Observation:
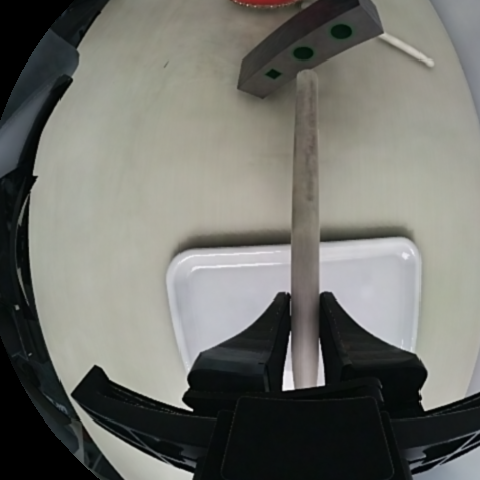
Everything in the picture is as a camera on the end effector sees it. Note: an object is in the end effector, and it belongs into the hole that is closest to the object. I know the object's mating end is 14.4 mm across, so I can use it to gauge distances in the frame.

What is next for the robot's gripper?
Swing the object's tail end 9° away from the viewer, pivoting on its leading end. Shift the object 3.0 mm to the left and 2.6 mm away from the viewer. Then slide it straight in.

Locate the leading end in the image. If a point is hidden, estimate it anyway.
[307, 74]

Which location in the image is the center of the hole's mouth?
[303, 53]

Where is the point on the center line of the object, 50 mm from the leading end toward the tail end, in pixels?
[306, 125]

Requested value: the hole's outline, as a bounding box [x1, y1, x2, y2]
[293, 47, 313, 59]

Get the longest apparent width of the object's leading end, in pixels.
19 px

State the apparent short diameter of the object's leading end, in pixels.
13 px

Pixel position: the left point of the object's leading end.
[297, 74]

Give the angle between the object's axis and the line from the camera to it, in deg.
41°

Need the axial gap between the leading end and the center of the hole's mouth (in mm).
25.9 mm

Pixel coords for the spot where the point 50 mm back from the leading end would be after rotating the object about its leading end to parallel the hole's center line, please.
[307, 132]

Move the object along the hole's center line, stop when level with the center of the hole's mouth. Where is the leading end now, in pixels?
[307, 51]

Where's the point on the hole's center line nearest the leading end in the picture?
[303, 76]
